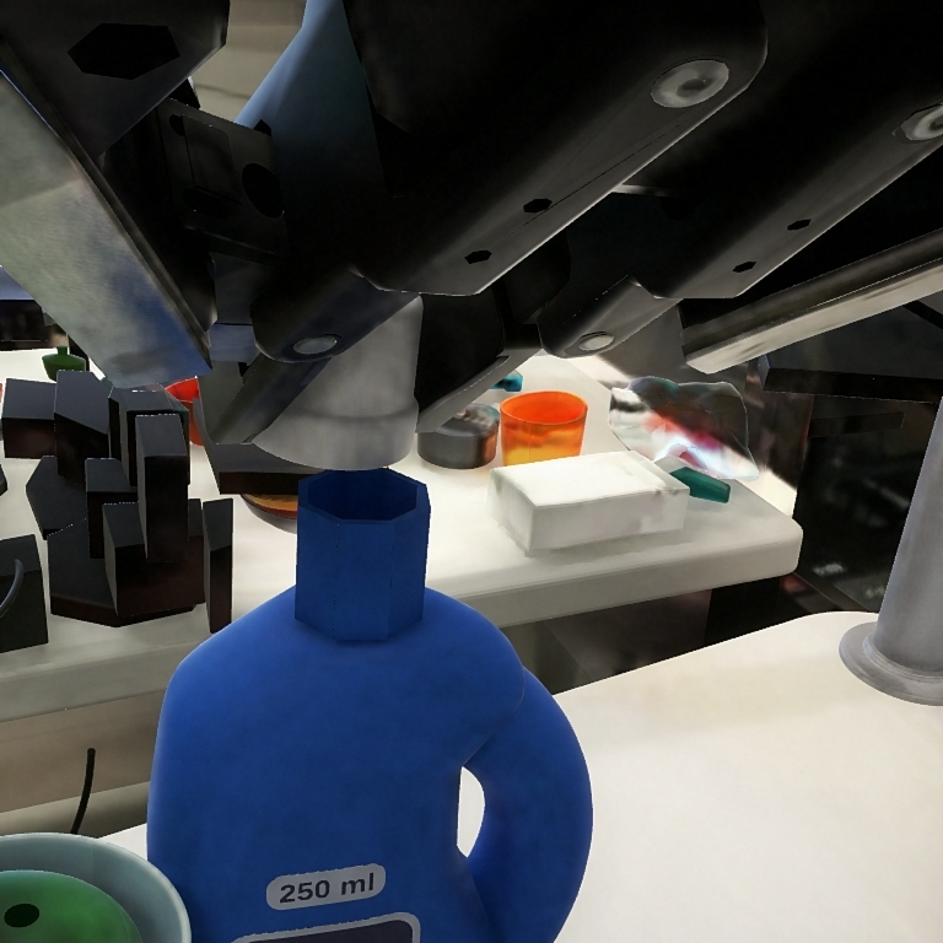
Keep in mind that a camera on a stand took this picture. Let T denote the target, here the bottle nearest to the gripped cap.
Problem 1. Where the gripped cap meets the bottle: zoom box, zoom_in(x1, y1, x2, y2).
zoom_in(130, 290, 490, 650)
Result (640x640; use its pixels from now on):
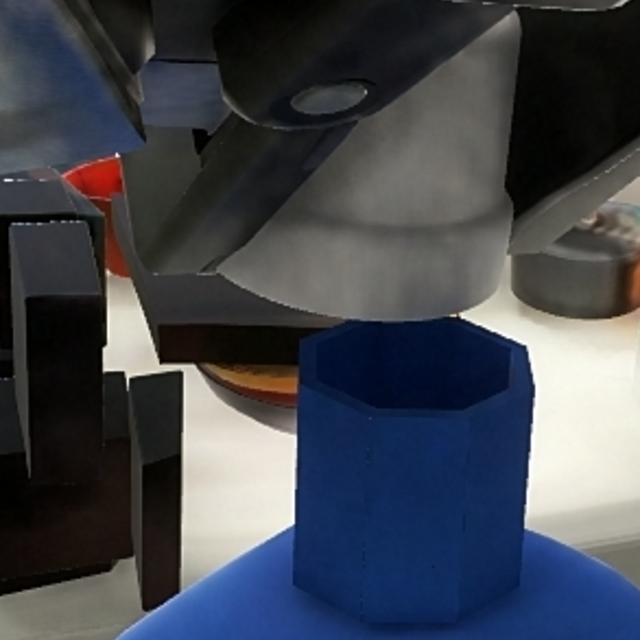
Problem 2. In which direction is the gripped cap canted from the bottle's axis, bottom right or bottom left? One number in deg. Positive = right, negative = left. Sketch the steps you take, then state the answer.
Bottom at [351, 256]
10 mm back along its center line: [367, 144]
If it were straight, that would be at [355, 143]
The difference has a component of 11.9 px right
At about 12.38 px/mm, that's 11.9 / 12.38 = 1.0 mm
Its rear end leans asin(1.0 / 10) = 6° that way, so its bottom points left
=> -6
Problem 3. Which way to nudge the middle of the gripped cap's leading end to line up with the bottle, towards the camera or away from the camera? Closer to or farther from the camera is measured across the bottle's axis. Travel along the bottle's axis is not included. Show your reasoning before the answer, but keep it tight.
Bottom at [351, 256], bottle at [416, 363]
Gap along the axis ≈ 5.5 mm
Pushed straight on, it lands at [349, 316]
Its miss has a component of 44.0 px away from the camera
Scale that way ≈ 5.19 px/mm
Offset = 44.0 / 5.19 = 8.5 mm
=> Towards
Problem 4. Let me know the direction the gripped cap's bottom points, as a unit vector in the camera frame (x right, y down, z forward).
[-0.18, 0.90, 0.40]
